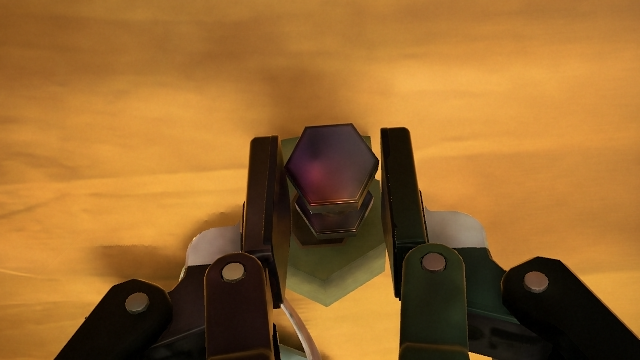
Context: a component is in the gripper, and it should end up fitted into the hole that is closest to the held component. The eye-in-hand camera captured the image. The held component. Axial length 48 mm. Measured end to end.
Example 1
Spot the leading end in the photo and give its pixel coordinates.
(334, 206)

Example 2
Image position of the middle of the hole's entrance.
(320, 214)

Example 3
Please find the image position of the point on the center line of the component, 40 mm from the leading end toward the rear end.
(332, 172)

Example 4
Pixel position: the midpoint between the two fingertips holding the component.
(332, 161)

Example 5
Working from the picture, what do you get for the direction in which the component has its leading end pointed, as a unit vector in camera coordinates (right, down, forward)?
[0.04, 0.25, 0.97]

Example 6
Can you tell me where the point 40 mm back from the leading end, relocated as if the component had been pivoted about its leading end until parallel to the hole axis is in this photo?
(329, 127)

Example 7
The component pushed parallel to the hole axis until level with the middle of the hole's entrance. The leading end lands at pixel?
(335, 212)

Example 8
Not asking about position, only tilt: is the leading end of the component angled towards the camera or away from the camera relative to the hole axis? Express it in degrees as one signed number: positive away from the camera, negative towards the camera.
17.6

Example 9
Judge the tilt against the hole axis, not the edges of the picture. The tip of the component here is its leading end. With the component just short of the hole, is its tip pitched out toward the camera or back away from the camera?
Back away from the camera

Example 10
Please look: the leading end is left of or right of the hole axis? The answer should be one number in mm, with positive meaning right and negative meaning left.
4.5

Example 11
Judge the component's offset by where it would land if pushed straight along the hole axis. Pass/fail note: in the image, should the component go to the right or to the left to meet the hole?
To the left

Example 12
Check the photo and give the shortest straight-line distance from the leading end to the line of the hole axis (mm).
4.5 mm
